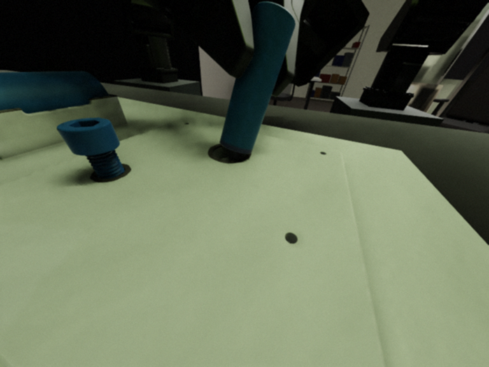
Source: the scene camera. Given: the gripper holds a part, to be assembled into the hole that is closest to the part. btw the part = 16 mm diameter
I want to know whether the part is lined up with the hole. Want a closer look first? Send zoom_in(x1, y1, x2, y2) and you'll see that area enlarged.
zoom_in(130, 0, 360, 230)
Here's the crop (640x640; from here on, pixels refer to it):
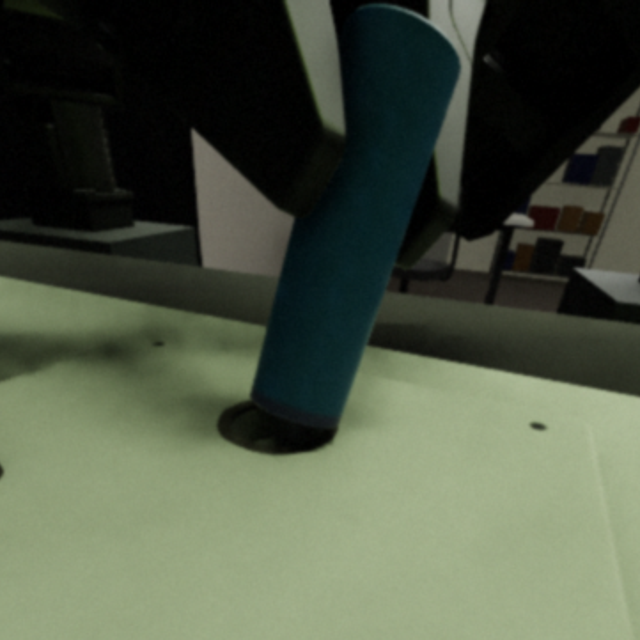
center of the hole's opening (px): (278, 422)
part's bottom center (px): (294, 411)
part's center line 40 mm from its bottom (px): (377, 133)
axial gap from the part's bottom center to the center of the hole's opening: 3.6 mm
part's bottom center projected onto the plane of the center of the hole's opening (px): (294, 430)
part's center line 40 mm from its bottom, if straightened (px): (304, 96)
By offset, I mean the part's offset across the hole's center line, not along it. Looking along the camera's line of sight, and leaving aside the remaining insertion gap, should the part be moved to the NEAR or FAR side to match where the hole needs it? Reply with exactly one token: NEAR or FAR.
FAR
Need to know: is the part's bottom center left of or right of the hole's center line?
right
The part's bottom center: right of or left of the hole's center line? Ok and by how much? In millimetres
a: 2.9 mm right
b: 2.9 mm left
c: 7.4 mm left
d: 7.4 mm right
a
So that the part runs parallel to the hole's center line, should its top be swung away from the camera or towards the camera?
towards
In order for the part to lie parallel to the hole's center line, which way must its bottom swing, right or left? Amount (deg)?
right, 15 deg
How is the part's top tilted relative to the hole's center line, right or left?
right
